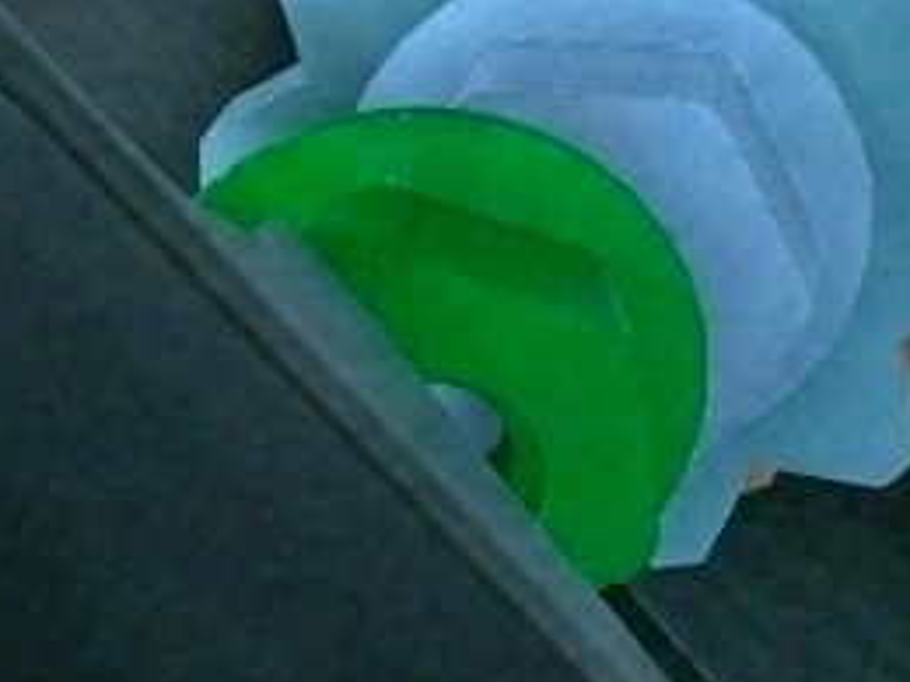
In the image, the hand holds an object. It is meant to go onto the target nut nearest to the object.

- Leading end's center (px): (408, 381)
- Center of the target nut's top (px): (574, 292)
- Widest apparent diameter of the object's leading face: 586 px
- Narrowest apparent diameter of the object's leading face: 518 px
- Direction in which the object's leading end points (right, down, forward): [0.01, -0.47, 0.88]
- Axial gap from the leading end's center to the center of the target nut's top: 6.1 mm
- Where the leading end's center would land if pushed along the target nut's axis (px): (426, 338)

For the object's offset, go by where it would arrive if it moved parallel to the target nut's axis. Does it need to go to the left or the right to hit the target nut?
right

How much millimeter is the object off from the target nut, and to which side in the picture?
7.5 mm to the left

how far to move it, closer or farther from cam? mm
closer, 6.0 mm

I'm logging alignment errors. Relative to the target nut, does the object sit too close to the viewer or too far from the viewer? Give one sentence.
It sits too far from the viewer.

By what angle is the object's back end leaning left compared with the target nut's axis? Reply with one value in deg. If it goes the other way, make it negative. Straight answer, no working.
-14

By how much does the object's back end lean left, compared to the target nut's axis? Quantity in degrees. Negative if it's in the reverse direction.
-14
